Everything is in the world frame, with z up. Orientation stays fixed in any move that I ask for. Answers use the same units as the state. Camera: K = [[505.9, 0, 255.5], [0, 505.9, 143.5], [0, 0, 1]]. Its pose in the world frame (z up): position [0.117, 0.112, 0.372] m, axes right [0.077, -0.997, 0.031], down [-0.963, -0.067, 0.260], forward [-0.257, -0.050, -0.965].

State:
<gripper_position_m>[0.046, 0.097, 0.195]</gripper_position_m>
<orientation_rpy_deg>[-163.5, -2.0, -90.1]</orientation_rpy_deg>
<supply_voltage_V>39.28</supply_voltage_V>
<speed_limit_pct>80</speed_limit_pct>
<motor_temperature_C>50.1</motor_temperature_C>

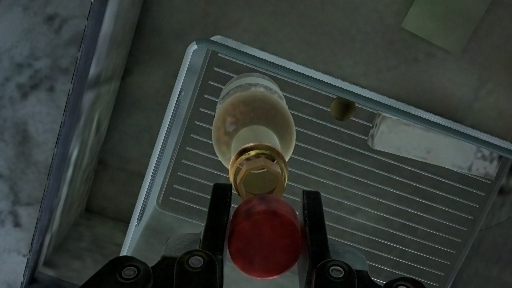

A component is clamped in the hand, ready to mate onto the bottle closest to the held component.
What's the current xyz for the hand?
[0.046, 0.097, 0.195]
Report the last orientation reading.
[-163.5, -2.0, -90.1]
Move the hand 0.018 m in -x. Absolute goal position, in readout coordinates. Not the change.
[0.028, 0.097, 0.195]
